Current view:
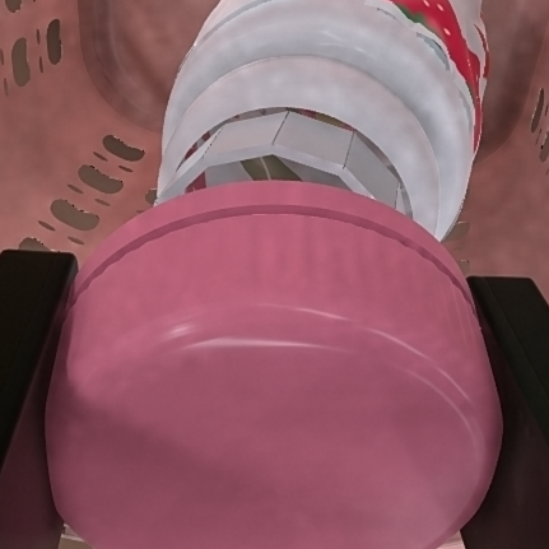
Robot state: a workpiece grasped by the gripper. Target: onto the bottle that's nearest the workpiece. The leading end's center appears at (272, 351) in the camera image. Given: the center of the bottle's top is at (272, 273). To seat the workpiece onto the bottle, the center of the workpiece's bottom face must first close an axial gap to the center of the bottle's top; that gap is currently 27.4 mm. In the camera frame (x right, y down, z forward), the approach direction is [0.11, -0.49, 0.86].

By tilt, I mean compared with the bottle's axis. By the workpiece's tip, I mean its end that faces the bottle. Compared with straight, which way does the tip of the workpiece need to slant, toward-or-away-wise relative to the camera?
Away from the camera
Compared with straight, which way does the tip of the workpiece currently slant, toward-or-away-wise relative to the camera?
Toward the camera
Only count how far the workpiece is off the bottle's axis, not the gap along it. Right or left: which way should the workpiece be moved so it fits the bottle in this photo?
left
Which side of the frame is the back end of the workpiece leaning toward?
Right
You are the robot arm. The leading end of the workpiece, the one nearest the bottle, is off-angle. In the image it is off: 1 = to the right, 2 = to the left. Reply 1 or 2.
2
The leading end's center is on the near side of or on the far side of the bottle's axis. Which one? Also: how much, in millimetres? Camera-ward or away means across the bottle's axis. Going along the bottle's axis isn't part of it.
7 mm to the near side
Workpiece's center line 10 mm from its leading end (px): (274, 430)
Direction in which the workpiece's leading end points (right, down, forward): [-0.06, -0.67, 0.74]
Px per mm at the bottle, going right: 7.8
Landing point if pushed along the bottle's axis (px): (308, 233)
